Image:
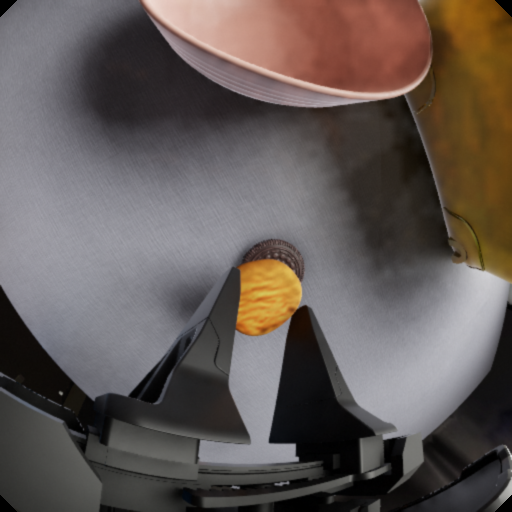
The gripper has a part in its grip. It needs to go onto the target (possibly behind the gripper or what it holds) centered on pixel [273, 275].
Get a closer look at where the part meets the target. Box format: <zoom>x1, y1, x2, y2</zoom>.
<zoom>190, 210, 340, 360</zoom>
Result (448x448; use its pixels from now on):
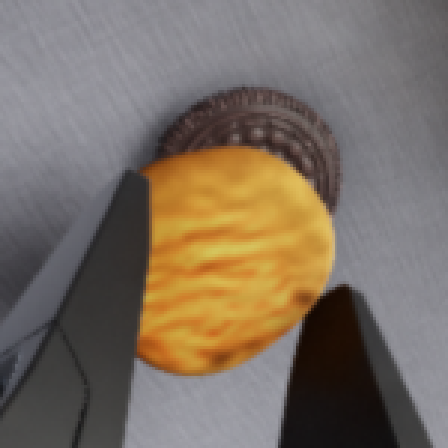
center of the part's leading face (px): (205, 259)
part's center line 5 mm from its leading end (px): (213, 274)
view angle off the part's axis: 35 deg
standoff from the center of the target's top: 26.2 mm
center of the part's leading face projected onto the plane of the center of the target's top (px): (177, 208)
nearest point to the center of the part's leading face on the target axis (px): (290, 241)
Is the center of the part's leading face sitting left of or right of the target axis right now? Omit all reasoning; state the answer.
left
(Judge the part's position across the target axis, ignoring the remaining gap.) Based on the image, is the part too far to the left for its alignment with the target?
Yes
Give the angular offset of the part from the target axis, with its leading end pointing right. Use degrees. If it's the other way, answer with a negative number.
-3
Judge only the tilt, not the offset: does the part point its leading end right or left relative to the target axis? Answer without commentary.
left
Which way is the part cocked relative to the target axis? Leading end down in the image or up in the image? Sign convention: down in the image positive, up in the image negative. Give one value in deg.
-7
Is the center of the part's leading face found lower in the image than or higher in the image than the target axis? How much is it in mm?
2.0 mm lower
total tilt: 8 deg
